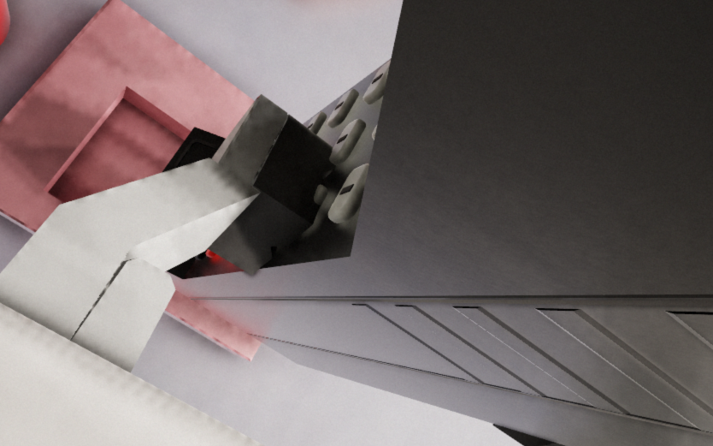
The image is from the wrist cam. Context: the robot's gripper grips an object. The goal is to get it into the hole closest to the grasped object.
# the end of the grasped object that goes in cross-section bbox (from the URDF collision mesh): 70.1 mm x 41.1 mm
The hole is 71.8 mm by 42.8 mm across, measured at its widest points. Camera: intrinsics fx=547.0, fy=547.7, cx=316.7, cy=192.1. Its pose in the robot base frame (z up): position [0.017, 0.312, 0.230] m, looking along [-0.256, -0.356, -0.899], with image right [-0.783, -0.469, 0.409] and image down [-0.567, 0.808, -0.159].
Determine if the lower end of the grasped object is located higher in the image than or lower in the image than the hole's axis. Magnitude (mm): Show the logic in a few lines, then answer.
Leading end at [241, 254], hole at [182, 199]
Gap along the axis ≈ 8.6 mm
Pushed straight in, it lands at [234, 255]
Its miss has a component of 54.0 px toward the bottom of the picture
Scale that way ≈ 2.96 px/mm
Offset = 54.0 / 2.96 = 18.2 mm
=> 18.2 mm lower
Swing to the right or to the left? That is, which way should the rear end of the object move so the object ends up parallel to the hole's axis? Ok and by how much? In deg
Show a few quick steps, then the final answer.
Leading end at [241, 254]
50 mm back along its center line: [296, 239]
If it were straight, that would be at [300, 242]
The difference has a component of 3.2 px to the left
At about 3.79 px/mm, that's 3.2 / 3.79 = 0.8 mm
Its rear end leans asin(0.8 / 50) = 1° that way, so its leading end points to the right
=> 1 degree right
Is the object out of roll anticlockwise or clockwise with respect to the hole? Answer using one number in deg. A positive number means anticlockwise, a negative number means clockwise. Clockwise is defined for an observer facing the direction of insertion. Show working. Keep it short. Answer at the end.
Across its leading end, its midline runs from [149, 194] to [325, 309]
Matched to the hole, that would run from [149, 194] to [325, 309]
So it's rolled about 0°
=> 0
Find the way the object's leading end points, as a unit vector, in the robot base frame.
[-0.02, 0.00, -1.00]
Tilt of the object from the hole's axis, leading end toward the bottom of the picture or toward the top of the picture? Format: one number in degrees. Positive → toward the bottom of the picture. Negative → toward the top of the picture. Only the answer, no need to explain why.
1
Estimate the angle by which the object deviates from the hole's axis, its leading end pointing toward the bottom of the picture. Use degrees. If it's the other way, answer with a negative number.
1
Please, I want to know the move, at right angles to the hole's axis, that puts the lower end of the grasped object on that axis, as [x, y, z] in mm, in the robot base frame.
[25.1, -6.2, 0.0]
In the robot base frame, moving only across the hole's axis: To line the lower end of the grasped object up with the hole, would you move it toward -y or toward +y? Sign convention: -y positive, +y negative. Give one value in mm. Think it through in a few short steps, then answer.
Move to the right ≈ -18.3 mm, along [-0.86, -0.51, 0.00]
Move toward the bottom of the picture ≈ -18.2 mm, along [-0.51, 0.86, 0.00]
y: -18.3 × -0.51 + -18.2 × 0.86 = -6.3 mm
=> 6.3
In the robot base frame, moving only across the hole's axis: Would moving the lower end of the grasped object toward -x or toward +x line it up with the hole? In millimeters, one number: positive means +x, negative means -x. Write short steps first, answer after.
Move to the right ≈ -18.3 mm, along [-0.86, -0.51, 0.00]
Move toward the bottom of the picture ≈ -18.2 mm, along [-0.51, 0.86, 0.00]
x: -18.3 × -0.86 + -18.2 × -0.51 = 25.0 mm
=> 25.0
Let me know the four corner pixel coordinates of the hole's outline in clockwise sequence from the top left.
[126, 85], [298, 207], [237, 311], [42, 190]
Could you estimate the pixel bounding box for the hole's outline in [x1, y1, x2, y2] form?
[42, 85, 298, 311]
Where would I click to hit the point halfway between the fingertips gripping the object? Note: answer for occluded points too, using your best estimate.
[432, 246]
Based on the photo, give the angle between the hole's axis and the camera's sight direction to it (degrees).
14
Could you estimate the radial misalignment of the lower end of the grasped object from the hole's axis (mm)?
25.8
